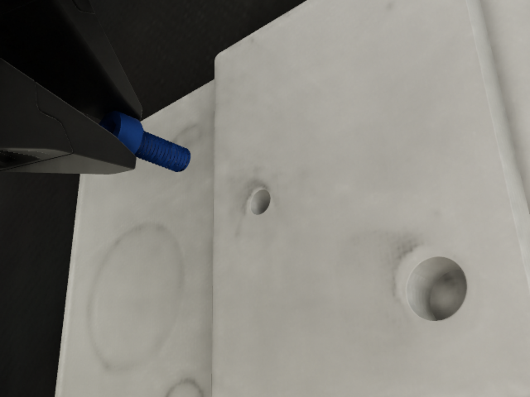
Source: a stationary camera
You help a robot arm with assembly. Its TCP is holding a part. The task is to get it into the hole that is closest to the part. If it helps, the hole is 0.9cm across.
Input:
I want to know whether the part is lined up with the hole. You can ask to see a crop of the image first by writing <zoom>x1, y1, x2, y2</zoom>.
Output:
<zoom>60, 20, 320, 280</zoom>
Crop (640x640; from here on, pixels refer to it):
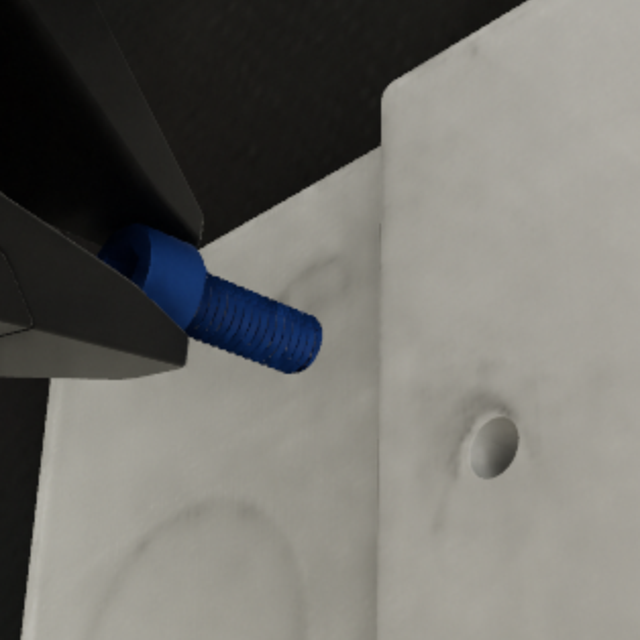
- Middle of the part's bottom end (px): (301, 345)
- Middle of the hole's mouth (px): (493, 447)
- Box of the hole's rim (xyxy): [468, 417, 517, 477]
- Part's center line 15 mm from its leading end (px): (207, 308)
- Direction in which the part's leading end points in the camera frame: [0.66, 0.26, 0.70]
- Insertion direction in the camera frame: [0.65, 0.32, 0.69]
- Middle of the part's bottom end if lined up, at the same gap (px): (320, 364)
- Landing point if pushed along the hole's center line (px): (472, 428)

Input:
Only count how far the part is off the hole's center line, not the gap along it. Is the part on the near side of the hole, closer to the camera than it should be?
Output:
No

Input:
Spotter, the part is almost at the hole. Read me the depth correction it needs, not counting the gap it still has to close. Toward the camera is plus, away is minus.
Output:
+5.4 mm
